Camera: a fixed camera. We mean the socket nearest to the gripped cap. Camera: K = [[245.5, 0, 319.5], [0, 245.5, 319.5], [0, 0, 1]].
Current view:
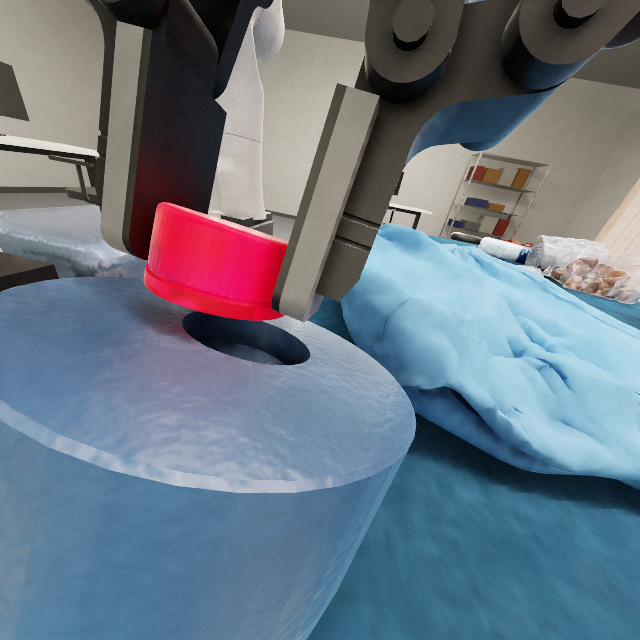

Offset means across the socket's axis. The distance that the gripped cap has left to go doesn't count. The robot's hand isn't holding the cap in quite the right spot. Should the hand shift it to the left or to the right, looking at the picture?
It should shift it to the right.

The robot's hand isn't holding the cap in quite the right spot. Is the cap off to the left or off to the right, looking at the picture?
It's off to the left.

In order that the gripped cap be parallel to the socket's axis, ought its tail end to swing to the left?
No

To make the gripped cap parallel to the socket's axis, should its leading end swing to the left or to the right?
Left

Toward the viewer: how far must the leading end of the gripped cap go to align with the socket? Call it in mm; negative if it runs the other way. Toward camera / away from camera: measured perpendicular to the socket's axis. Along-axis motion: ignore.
-1.2

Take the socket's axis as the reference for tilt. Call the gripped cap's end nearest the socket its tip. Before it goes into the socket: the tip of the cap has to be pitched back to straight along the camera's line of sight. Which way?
Toward the lens

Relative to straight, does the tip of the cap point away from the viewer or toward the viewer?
away

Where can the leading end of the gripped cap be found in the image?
[223, 293]

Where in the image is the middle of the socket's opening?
[251, 334]

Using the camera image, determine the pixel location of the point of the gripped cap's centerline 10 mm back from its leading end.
[232, 253]

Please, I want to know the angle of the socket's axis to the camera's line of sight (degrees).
71

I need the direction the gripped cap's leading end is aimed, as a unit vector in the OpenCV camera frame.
[-0.32, 0.90, 0.28]

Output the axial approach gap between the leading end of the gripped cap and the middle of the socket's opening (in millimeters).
8.5

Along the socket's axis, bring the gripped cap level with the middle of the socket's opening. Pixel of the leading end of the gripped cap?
[214, 326]

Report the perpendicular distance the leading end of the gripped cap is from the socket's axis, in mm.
9.3
